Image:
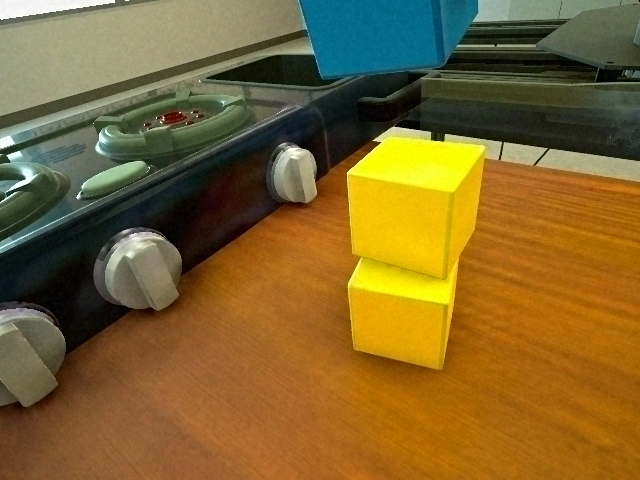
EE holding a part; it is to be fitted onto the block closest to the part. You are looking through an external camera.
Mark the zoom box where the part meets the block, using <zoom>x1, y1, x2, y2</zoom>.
<zoom>270, 0, 580, 310</zoom>
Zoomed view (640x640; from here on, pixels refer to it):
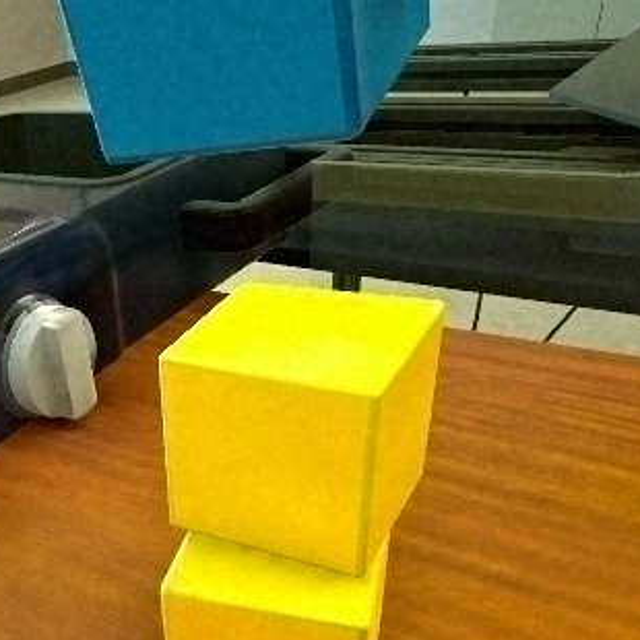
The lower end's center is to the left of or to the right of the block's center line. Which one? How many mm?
4.6 mm left
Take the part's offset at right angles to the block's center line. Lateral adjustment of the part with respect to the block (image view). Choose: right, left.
Right
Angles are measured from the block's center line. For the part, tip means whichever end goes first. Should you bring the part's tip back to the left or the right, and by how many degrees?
The left, 9°
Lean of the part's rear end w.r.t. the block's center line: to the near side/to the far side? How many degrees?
9° to the near side
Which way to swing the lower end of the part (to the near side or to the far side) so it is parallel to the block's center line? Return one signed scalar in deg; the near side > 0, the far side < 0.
9
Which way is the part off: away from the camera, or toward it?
toward
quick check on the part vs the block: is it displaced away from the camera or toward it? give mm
toward the camera, 1.9 mm
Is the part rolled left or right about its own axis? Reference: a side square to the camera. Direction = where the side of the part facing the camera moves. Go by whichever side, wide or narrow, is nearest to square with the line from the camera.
left
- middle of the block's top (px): (302, 327)
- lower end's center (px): (267, 98)
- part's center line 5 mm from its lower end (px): (259, 52)
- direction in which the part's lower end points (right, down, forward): [0.30, 0.70, 0.65]
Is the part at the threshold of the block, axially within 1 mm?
no
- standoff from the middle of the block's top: 29.2 mm
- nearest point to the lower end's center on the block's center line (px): (308, 91)
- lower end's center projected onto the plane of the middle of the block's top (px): (267, 334)
